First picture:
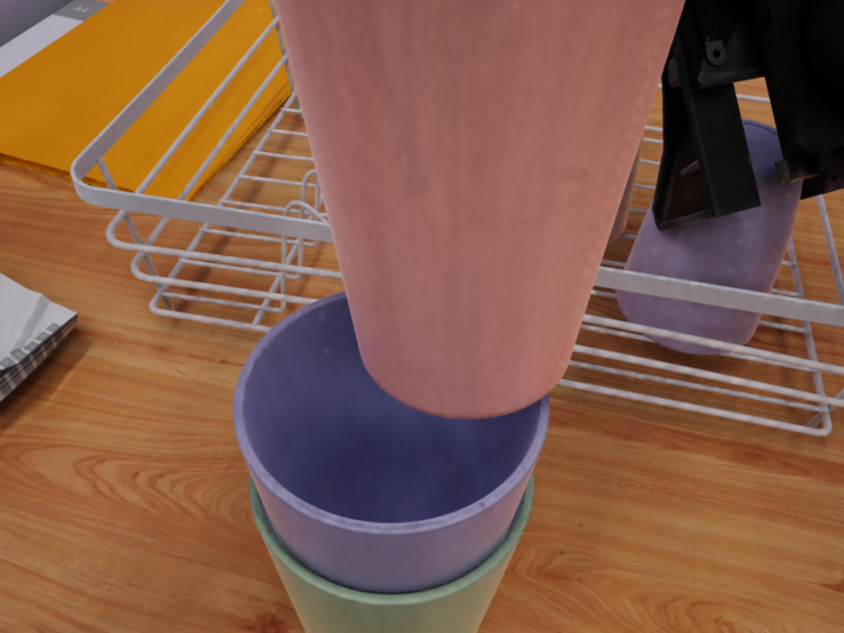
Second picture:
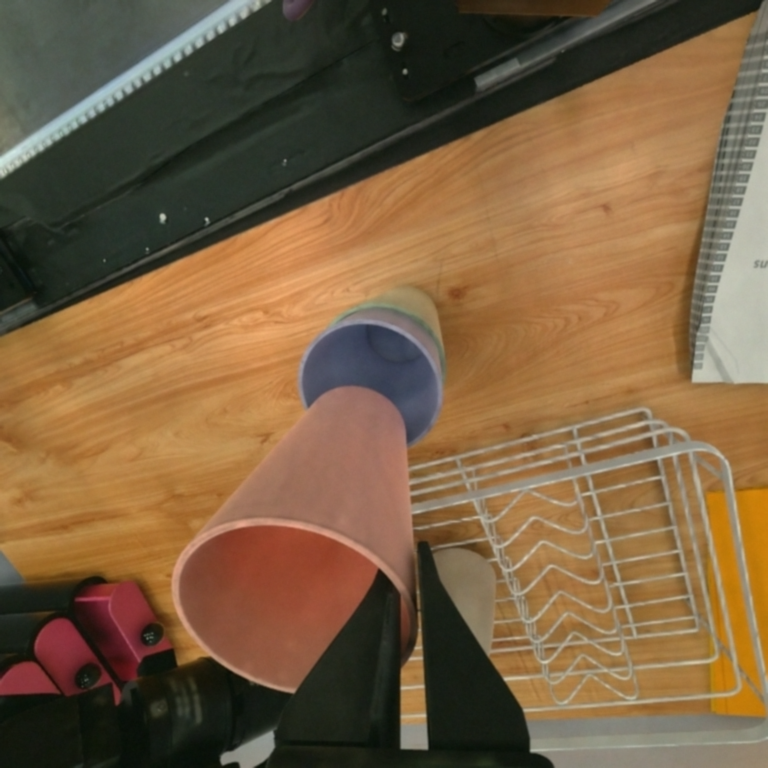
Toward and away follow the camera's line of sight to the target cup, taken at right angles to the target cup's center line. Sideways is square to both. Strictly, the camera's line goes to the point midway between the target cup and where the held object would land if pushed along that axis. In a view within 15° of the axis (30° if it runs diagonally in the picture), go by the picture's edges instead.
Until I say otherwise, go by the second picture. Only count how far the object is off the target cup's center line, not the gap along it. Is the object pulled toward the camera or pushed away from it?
pushed
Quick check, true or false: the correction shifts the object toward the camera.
True
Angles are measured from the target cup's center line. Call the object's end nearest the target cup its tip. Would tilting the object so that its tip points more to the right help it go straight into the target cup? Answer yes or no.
yes
